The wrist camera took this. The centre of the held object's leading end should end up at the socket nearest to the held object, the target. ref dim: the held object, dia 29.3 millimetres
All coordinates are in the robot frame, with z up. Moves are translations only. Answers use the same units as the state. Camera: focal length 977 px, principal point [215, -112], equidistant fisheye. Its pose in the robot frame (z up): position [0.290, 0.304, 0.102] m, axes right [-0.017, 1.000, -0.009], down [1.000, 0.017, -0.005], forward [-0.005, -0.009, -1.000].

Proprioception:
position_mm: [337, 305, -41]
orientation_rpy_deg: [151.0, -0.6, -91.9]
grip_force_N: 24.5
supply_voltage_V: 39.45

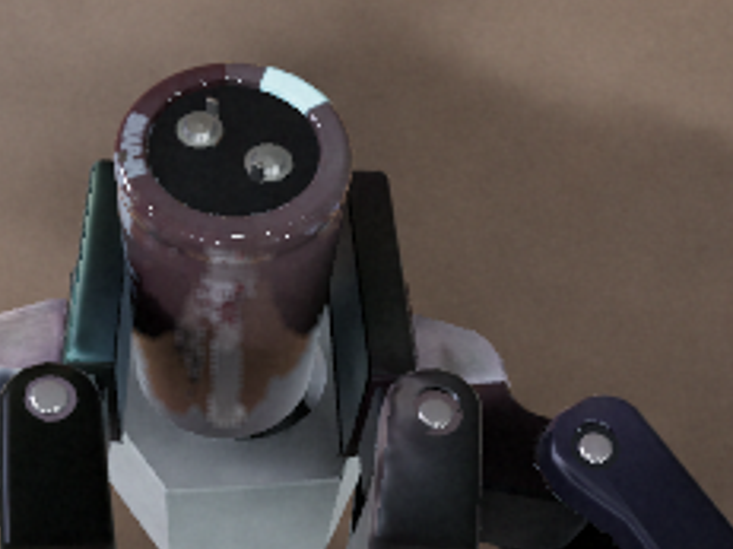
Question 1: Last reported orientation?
[151.0, -0.6, -91.9]
